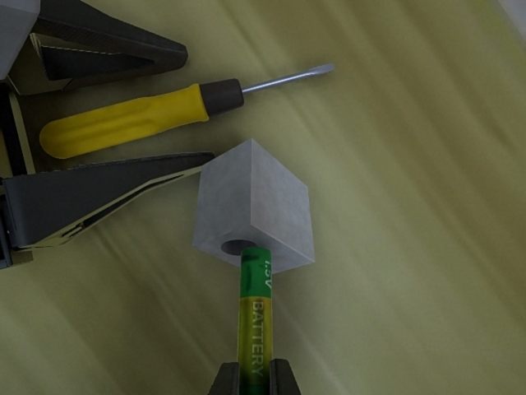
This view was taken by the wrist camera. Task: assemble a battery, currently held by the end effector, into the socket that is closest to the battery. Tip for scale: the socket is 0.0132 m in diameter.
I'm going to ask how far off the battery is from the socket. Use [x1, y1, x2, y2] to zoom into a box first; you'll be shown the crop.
[190, 180, 360, 350]
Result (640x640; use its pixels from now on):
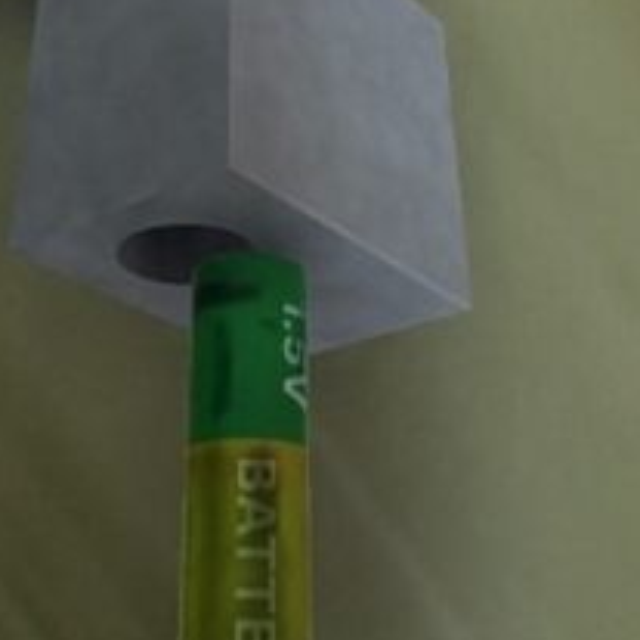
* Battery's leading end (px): (249, 269)
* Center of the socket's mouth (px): (187, 256)
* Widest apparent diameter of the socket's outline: 143 px
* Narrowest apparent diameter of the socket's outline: 61 px
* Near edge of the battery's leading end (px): (251, 248)
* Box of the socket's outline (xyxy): [115, 224, 259, 285]
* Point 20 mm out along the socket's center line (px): (180, 477)
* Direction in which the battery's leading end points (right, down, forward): [0.00, -0.87, 0.49]
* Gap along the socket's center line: 2.1 mm
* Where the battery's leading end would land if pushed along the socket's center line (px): (249, 248)
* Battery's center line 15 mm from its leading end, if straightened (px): (249, 436)
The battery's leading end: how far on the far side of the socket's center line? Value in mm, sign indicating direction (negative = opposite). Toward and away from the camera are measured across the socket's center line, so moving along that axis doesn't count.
-1.8
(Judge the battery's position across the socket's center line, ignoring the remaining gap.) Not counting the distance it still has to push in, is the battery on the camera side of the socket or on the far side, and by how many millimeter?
On the camera side, 1.8 mm.
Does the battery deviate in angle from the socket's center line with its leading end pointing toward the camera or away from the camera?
Toward
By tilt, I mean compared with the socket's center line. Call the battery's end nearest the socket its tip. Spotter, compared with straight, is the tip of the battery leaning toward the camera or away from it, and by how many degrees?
Toward the camera, 4°
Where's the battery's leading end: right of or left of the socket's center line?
Right
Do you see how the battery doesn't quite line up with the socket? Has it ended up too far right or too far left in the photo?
It's ended up too far right.
